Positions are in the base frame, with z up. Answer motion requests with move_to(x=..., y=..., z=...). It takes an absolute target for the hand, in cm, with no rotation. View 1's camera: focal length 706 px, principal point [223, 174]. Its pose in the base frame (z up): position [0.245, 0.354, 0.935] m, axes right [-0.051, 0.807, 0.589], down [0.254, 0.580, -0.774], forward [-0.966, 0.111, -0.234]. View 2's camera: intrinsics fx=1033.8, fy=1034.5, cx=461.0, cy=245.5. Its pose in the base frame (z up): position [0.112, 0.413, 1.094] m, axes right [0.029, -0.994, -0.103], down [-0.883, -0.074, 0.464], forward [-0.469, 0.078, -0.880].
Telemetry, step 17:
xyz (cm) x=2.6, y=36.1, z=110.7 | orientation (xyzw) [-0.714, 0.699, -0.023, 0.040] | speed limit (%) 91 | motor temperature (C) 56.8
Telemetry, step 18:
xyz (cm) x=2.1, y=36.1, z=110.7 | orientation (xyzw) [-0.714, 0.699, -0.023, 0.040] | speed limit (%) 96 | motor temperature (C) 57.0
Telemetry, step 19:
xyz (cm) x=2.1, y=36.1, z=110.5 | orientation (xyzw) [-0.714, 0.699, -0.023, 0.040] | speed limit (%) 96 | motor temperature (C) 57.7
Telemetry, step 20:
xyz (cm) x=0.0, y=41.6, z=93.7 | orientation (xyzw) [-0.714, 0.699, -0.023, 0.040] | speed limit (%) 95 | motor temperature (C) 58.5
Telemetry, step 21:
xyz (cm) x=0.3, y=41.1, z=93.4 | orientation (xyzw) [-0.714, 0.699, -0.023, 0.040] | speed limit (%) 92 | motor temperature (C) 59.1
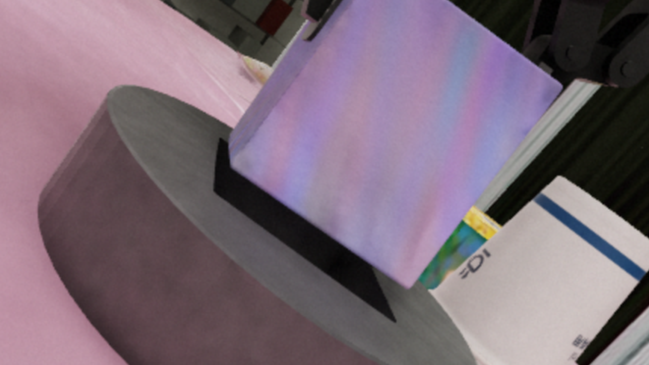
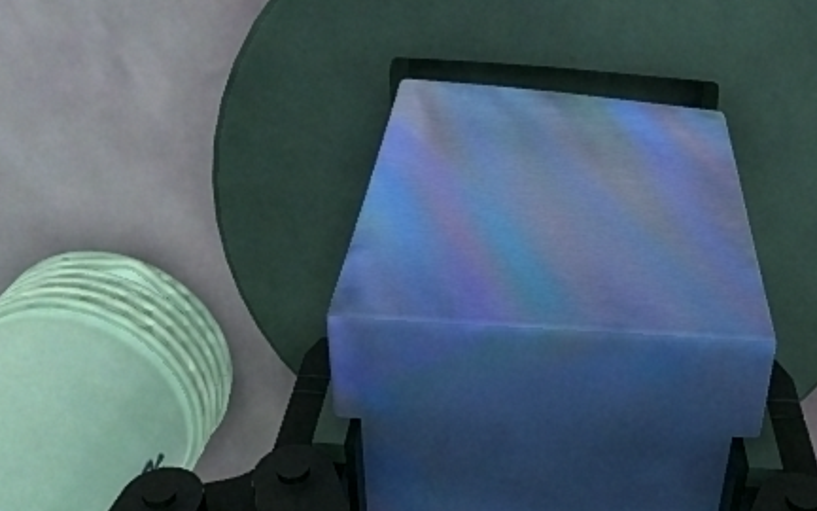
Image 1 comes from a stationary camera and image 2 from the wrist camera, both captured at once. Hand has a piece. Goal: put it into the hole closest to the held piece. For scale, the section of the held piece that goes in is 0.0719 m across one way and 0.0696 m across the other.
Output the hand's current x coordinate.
0.3 cm
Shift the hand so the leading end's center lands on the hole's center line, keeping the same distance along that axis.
move_to(x=0.3, y=41.2, z=93.4)
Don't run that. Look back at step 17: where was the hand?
x=2.6, y=36.1, z=110.7
